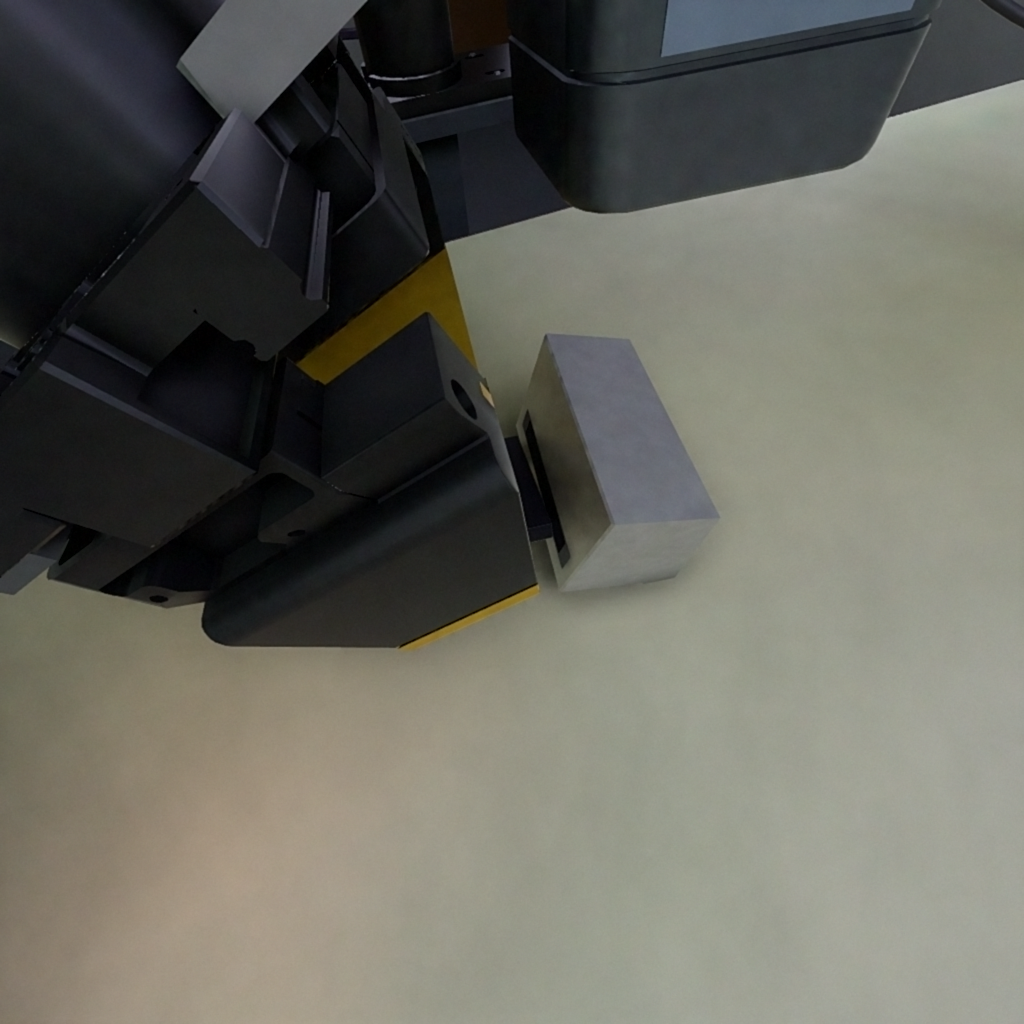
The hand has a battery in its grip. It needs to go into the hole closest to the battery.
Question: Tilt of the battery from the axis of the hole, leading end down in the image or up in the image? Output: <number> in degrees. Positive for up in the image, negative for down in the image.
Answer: +10
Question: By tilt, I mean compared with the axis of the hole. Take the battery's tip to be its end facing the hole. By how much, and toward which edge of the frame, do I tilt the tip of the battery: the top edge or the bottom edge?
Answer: 10° toward the bottom edge
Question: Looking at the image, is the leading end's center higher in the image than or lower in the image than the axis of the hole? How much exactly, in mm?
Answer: Higher, 0.6 mm
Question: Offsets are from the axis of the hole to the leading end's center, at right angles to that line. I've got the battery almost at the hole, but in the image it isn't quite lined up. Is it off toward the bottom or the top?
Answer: top
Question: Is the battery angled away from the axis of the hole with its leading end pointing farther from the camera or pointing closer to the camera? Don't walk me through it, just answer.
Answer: Closer
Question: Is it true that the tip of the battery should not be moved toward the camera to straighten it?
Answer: Yes
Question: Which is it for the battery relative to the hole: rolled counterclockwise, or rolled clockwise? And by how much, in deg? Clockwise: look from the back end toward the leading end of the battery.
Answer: Counterclockwise, 18°
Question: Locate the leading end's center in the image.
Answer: (533, 480)
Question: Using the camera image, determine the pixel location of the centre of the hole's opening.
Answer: (543, 482)
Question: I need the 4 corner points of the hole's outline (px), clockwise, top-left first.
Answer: (530, 419), (565, 543), (558, 554), (525, 433)
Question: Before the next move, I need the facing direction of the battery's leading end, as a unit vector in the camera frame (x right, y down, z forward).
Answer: [0.98, -0.21, 0.06]
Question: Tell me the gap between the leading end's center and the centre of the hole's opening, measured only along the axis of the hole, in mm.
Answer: 2.9 mm
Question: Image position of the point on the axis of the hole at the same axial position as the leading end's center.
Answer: (534, 482)
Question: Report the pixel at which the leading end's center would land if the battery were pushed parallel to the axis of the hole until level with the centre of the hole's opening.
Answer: (542, 480)
